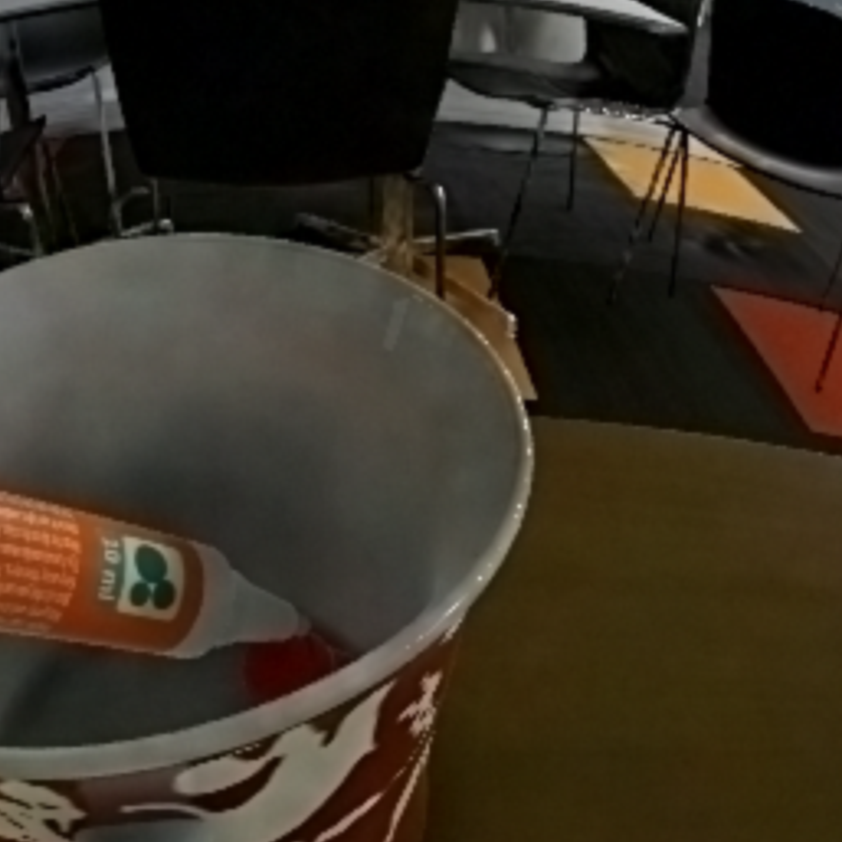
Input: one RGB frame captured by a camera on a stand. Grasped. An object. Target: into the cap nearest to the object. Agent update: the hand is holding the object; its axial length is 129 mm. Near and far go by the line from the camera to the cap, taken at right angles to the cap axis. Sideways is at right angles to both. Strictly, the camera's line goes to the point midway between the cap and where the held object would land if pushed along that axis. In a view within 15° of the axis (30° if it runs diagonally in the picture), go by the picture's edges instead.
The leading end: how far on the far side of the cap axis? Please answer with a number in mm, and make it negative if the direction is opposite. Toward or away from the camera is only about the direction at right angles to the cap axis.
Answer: -4.9
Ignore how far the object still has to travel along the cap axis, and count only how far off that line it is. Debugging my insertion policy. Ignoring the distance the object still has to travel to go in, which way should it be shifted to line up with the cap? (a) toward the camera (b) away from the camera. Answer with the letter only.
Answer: b
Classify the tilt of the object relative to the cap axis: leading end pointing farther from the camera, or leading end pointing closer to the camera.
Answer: Closer
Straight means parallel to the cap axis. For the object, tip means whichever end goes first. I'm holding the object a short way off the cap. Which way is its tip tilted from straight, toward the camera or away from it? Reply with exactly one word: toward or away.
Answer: toward
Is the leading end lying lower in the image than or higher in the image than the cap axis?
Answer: Higher
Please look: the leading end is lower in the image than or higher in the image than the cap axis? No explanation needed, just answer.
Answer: Higher
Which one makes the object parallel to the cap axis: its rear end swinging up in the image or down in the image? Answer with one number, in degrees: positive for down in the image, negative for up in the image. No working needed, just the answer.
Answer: -5
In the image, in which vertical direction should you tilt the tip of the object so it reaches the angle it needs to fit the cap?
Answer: Down
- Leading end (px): (304, 626)
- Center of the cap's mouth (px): (278, 664)
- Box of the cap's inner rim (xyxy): [249, 628, 309, 701]
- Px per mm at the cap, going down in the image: 5.8
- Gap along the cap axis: 3.2 mm
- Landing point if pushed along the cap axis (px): (315, 631)
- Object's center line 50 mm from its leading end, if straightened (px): (69, 537)
